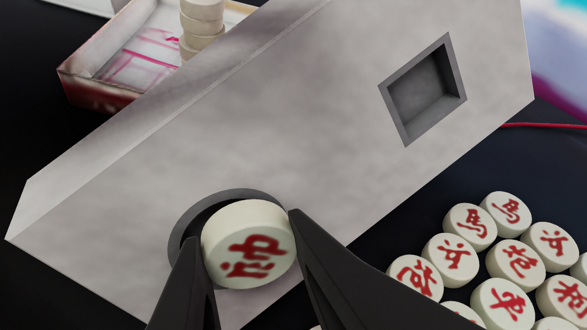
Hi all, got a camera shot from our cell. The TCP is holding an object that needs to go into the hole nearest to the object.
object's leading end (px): [246, 232]
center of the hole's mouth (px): [232, 241]
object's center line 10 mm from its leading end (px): [252, 258]
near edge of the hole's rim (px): [214, 204]
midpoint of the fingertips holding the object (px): [247, 238]
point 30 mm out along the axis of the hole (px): [262, 316]
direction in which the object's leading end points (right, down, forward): [-0.27, -0.57, 0.77]
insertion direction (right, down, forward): [-0.38, -0.44, 0.81]
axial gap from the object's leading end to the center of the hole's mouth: 4.0 mm
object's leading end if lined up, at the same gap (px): [235, 250]
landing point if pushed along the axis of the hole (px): [242, 224]

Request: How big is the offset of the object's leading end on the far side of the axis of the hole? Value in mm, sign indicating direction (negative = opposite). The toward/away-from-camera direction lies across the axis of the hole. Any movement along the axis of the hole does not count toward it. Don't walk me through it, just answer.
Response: -4.5

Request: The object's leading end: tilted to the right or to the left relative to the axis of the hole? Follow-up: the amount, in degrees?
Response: 8° right

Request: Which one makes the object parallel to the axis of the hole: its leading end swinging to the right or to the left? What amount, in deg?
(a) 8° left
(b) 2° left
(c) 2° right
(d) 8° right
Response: a

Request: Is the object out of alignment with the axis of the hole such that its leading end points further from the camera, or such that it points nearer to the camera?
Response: nearer

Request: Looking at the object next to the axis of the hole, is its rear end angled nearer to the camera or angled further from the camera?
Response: further
